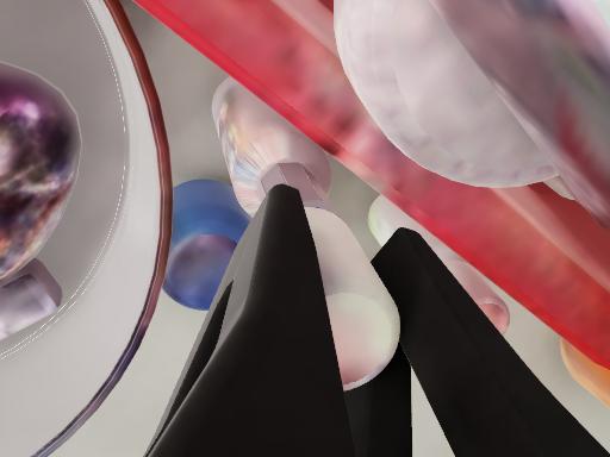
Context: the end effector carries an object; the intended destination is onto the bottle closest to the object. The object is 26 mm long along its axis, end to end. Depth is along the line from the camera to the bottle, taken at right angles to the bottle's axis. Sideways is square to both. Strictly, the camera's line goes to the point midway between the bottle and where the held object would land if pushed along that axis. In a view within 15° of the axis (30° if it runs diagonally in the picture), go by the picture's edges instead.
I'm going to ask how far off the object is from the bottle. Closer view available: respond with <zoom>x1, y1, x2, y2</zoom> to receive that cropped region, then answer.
<zoom>160, 100, 450, 390</zoom>
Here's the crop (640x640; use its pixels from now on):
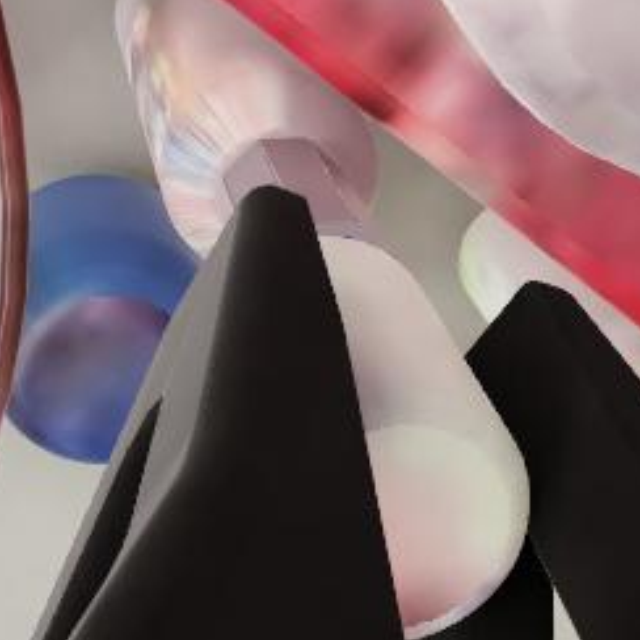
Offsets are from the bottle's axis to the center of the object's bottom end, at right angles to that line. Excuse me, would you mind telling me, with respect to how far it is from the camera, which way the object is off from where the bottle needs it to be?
Too near the camera
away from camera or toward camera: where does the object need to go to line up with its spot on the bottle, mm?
away from camera, 6.3 mm
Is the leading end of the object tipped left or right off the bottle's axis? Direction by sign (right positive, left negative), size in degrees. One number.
0
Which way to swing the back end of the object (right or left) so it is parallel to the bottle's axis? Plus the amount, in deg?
0°
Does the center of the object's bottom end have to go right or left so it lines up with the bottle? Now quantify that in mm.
2.6 mm right
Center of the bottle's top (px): [326, 287]
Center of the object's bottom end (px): [313, 338]
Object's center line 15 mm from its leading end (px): [355, 438]
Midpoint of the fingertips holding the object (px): [373, 298]
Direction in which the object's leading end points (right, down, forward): [-0.18, -0.39, 0.90]
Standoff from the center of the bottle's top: 19.7 mm
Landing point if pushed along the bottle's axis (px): [269, 238]
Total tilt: 0°
